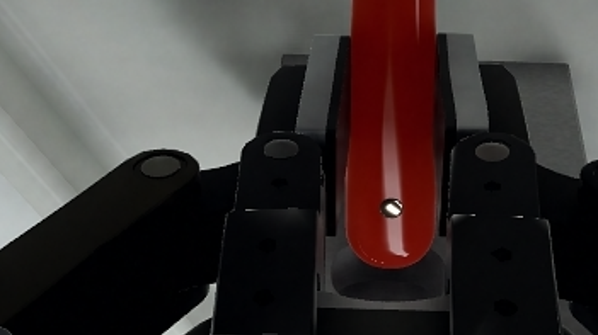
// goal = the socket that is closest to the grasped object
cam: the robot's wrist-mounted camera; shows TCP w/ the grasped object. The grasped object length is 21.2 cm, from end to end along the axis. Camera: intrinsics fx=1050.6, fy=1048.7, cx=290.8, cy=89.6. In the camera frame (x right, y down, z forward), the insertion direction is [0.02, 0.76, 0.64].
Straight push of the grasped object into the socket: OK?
No. Tilt the grasped object's rear end 2° right and 17° toward the camera, pivoting on its leading end. Then slide it straight in.
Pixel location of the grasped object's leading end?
[389, 263]
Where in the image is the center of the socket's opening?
[388, 273]
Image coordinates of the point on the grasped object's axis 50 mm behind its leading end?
[393, 37]
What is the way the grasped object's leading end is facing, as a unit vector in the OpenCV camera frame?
[0.02, 0.92, 0.39]
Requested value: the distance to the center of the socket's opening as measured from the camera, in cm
22.4 cm
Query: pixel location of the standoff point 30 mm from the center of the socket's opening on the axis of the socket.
[394, 170]
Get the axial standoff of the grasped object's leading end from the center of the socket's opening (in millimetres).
3 mm
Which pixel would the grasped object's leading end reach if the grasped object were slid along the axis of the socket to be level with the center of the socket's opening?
[389, 271]
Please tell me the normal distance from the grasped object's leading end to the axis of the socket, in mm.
0 mm
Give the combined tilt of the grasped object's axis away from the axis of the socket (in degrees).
17°
